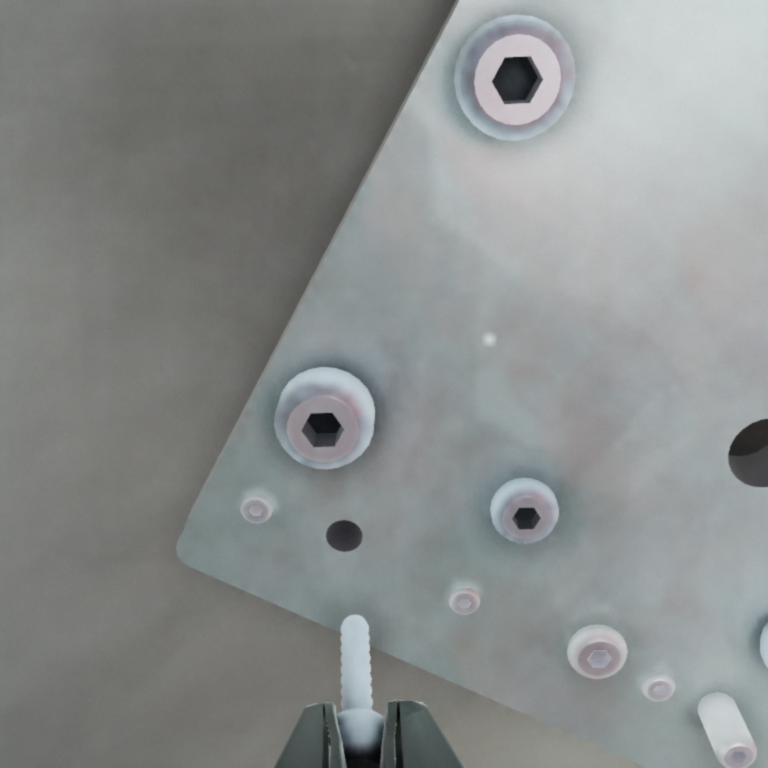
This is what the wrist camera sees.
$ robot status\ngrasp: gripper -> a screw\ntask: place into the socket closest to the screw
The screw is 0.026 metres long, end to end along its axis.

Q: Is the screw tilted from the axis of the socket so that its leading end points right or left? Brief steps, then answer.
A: Leading end at (354, 624)
20 mm back along its center line: (357, 740)
If it were straight, that would be at (344, 740)
The difference has a component of 12.9 px right
At about 9.2 px/mm, that's 12.9 / 9.2 = 1.4 mm
Its tail end leans asin(1.4 / 20) = 4° that way, so its leading end points left
Final answer: Left

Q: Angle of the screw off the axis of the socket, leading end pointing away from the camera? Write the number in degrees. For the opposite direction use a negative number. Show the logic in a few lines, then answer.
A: If it were straight, the screw would be seen about 38° from end-on
It's seen about 37° from end-on
Its tail end leans 38 - 37 = 1° closer to the camera, so its leading end points farther from the camera
Final answer: 1

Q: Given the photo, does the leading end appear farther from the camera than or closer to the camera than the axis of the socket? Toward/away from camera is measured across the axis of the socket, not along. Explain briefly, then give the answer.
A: Leading end at (354, 624), socket at (344, 536)
Gap along the axis ≈ 9.3 mm
Pushed straight in, it lands at (358, 582)
Its miss has a component of 44.5 px farther from the camera
Scale that way ≈ 6.16 px/mm
Offset = 44.5 / 6.16 = 7.2 mm
Final answer: Farther

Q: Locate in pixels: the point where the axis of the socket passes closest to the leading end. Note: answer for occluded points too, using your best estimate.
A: (339, 575)
